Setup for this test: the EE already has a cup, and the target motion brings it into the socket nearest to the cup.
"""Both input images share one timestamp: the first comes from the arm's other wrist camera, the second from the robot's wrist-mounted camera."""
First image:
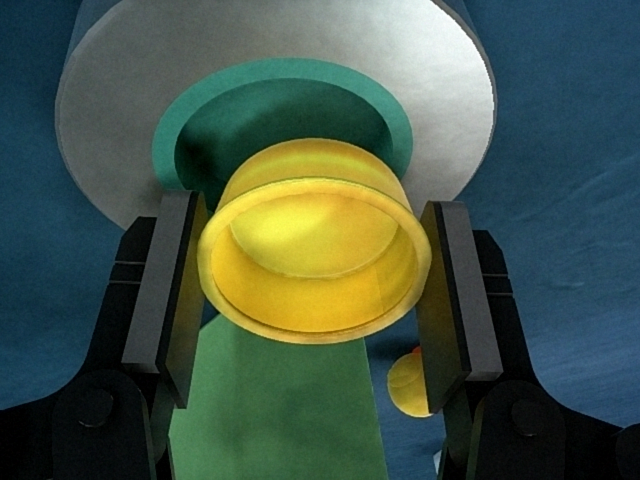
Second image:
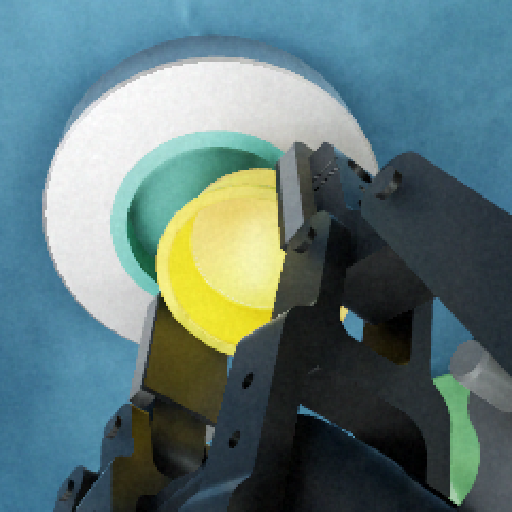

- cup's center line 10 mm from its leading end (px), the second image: (258, 261)
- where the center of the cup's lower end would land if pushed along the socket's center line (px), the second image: (261, 232)
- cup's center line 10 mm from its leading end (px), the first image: (314, 245)
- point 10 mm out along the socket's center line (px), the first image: (289, 202)
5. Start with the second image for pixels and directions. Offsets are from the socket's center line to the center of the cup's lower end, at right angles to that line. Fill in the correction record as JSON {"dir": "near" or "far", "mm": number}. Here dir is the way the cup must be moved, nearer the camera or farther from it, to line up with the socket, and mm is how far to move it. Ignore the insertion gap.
{"dir": "near", "mm": 3.5}
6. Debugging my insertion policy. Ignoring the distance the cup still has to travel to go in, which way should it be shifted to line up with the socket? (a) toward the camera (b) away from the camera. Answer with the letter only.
a
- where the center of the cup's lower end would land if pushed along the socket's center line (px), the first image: (311, 196)
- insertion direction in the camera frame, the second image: [-0.05, -0.55, 0.84]
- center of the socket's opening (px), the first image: (285, 165)
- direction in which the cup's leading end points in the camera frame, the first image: [-0.01, -0.68, 0.73]
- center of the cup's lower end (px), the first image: (314, 215)
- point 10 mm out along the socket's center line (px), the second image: (216, 248)
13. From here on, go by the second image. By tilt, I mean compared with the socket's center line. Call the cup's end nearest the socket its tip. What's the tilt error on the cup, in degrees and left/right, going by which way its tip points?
14° right
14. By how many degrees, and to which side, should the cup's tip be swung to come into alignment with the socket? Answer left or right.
14 degrees, left
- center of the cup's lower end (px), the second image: (263, 243)
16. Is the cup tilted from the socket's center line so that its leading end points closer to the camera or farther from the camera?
farther
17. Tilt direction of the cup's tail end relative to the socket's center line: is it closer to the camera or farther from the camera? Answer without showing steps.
closer
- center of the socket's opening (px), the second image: (214, 228)
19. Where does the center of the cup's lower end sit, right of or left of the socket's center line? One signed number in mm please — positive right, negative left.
12.0
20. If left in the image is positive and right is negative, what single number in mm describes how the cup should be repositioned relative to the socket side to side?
+12.0 mm
